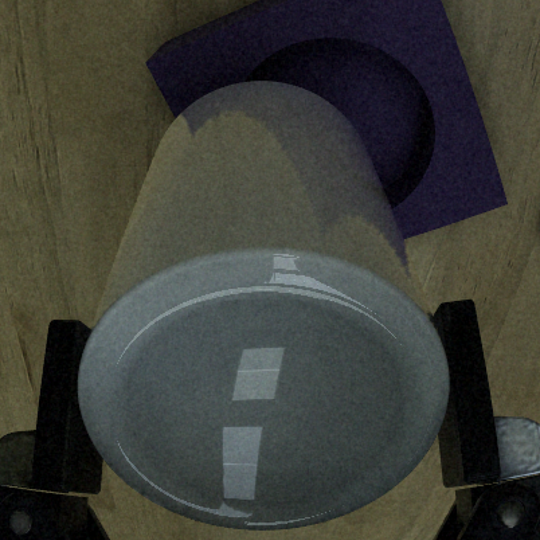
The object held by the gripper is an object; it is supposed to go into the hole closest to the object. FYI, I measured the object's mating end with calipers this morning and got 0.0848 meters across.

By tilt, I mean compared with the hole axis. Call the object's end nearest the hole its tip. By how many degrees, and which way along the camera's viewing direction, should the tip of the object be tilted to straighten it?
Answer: 14° toward the camera
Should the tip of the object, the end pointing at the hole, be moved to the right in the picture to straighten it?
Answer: Yes
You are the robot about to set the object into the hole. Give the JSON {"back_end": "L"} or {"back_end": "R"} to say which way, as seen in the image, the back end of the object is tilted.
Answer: {"back_end": "R"}
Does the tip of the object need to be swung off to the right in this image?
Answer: Yes.
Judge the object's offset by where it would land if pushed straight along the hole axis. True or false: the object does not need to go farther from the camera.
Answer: True
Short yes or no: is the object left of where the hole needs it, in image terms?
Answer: Yes
